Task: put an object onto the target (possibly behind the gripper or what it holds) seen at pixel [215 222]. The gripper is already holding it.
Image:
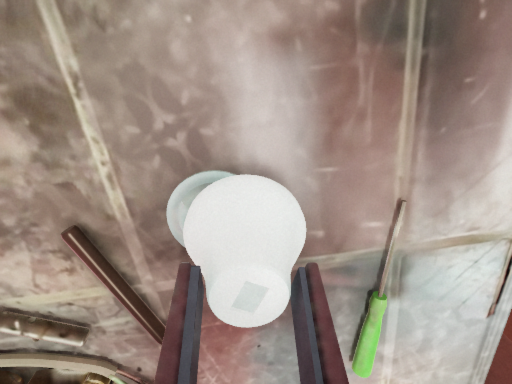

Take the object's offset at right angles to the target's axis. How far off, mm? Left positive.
-15 mm
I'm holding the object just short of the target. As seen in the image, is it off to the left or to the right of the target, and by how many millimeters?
To the right, 15 mm
